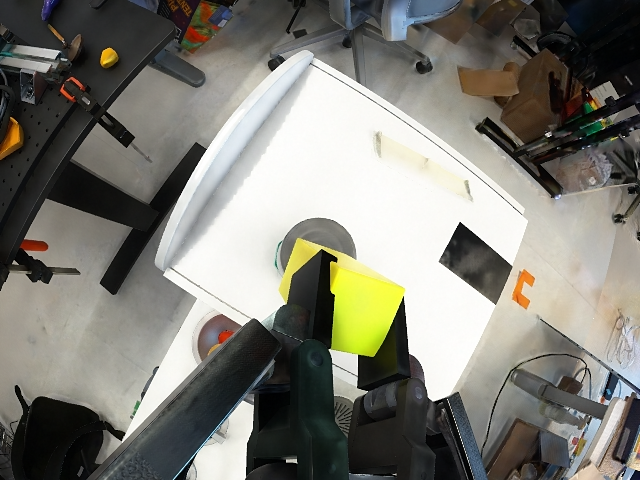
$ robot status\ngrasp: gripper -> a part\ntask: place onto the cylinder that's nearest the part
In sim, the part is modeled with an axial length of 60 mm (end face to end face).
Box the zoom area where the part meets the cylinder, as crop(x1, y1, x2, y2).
crop(200, 190, 380, 370)
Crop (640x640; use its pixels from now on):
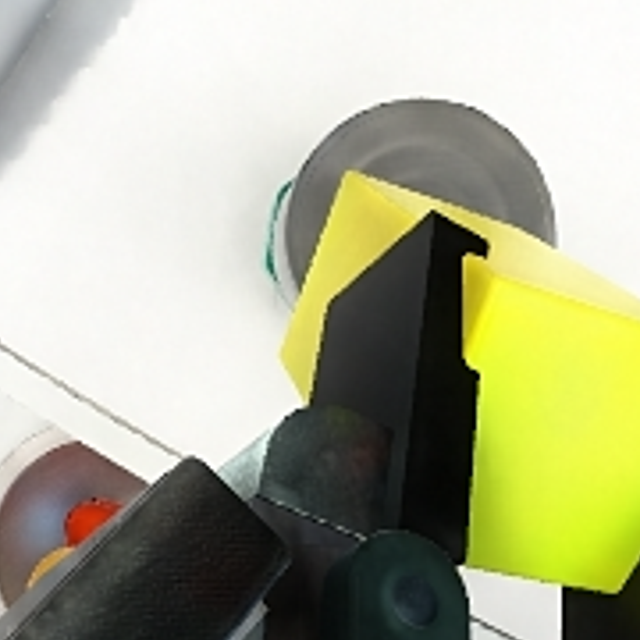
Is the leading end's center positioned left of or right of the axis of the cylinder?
Left
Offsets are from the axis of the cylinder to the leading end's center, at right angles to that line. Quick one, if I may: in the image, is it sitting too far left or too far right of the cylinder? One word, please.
left
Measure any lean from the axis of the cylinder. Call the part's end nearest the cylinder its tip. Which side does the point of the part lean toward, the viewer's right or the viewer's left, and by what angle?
The viewer's left, 8.3°
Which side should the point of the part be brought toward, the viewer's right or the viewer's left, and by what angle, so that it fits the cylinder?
The viewer's right, 8.3°
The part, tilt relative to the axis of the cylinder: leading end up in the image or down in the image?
Up
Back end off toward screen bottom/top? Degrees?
Toward screen bottom, 14.8°
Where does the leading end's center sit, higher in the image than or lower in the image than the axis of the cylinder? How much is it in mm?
Lower, 8.1 mm
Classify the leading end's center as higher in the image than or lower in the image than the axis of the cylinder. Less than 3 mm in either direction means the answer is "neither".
Lower
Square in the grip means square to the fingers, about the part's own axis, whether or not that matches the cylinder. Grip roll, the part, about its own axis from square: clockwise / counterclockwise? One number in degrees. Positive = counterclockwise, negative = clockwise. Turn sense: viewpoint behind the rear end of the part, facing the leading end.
9.7
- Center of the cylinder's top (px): (419, 239)
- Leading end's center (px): (400, 292)
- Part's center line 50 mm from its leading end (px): (530, 416)
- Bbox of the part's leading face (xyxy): [275, 167, 521, 406]
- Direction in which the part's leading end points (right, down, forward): [-0.30, -0.18, 0.94]
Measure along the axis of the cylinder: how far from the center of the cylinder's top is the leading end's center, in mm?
Unclear from nearly end-on: probably 2 to 21 mm. A side view would settle it.
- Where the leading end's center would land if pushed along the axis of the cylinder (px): (392, 291)
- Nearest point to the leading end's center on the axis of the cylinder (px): (429, 237)
